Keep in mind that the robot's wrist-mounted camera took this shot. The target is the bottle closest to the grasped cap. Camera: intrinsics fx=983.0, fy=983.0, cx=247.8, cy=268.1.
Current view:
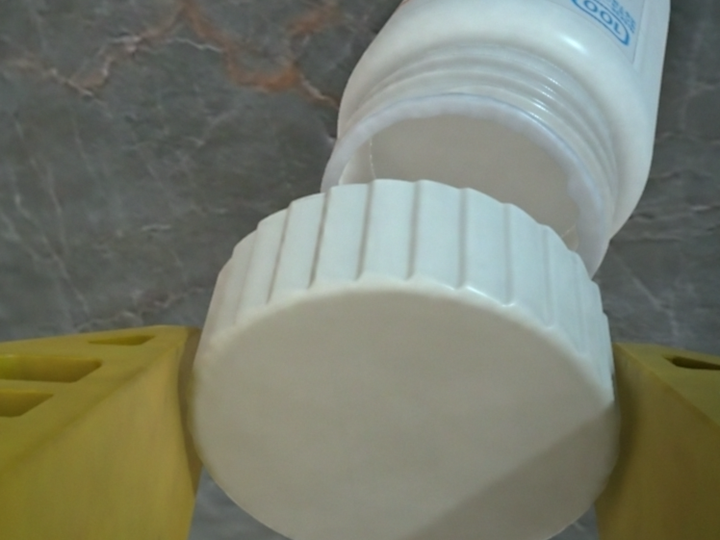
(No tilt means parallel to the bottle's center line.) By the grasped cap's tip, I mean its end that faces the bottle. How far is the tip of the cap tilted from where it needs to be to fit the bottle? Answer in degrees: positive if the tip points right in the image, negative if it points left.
-11°
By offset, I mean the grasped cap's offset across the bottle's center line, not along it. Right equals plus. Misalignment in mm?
-0.8 mm
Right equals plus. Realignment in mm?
0.8 mm
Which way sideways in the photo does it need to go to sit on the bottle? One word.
right
